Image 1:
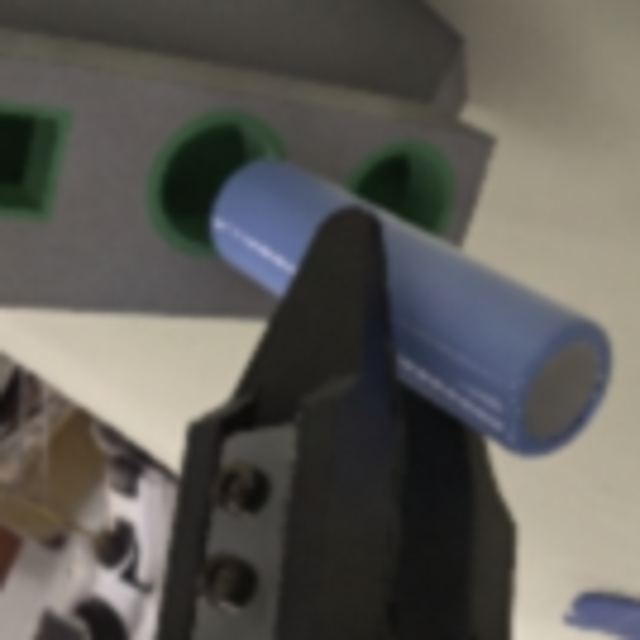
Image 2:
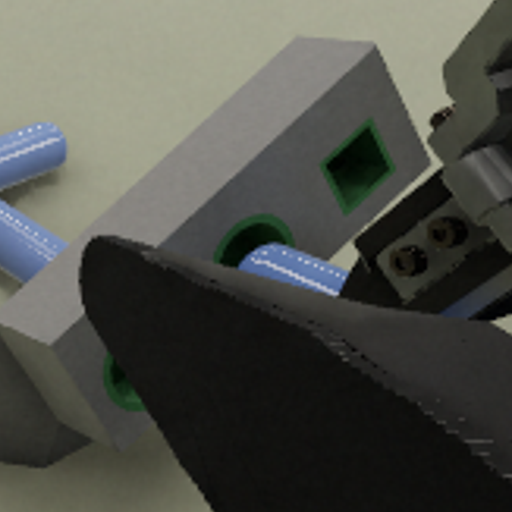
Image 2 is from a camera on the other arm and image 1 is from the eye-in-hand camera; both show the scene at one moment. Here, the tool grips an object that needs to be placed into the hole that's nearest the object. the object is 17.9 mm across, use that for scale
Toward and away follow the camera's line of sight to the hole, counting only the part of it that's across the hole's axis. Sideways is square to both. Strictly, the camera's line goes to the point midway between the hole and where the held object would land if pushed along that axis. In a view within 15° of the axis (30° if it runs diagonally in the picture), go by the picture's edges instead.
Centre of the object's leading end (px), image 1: [258, 212]
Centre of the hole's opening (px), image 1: [219, 185]
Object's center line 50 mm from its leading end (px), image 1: [476, 340]
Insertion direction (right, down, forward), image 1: [-0.52, -0.38, 0.77]
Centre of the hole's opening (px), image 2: [252, 264]
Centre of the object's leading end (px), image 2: [261, 278]
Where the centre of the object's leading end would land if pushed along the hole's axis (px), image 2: [237, 271]
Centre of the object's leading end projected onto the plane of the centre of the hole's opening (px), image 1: [240, 197]
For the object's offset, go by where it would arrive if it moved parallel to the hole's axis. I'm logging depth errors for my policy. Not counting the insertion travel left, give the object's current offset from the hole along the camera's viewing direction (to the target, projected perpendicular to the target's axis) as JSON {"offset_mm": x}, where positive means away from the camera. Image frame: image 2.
{"offset_mm": -3.6}
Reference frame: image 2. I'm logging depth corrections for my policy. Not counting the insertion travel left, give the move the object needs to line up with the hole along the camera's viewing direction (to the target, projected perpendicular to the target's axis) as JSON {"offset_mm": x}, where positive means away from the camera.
{"offset_mm": 3.6}
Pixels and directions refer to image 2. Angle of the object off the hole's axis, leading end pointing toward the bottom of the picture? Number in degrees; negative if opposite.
-6
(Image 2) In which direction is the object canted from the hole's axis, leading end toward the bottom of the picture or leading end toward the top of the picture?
Up
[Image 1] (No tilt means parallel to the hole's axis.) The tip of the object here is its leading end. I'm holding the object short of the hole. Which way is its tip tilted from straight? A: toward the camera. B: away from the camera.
A
